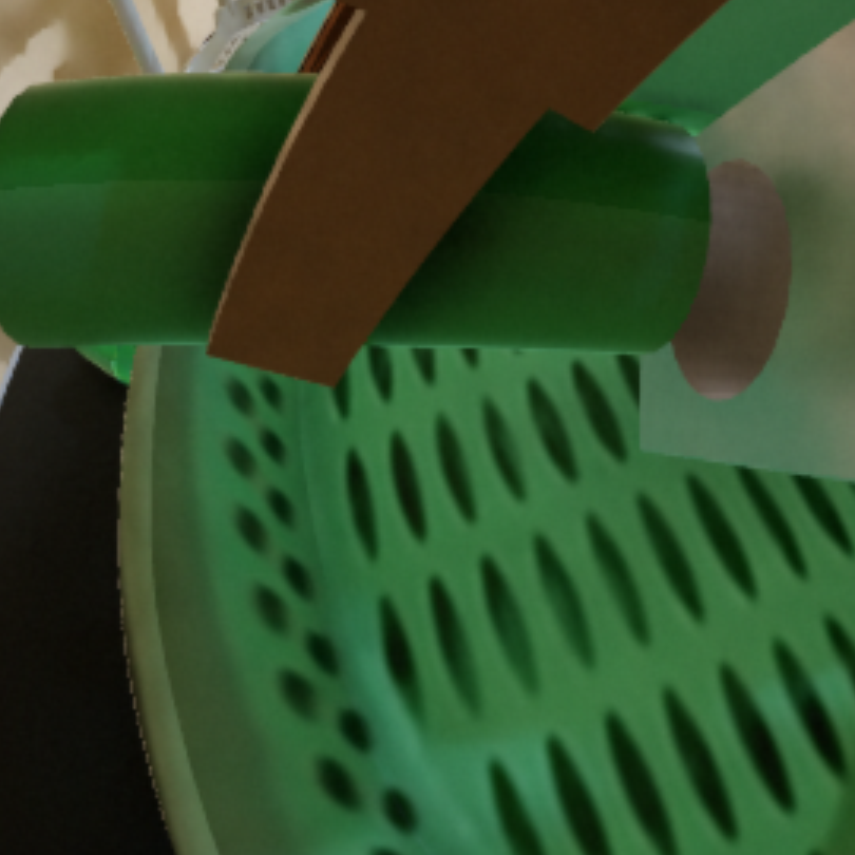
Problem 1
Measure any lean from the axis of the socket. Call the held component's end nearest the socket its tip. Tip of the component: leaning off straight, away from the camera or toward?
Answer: Away

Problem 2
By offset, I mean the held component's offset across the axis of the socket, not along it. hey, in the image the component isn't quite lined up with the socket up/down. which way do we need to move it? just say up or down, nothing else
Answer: down
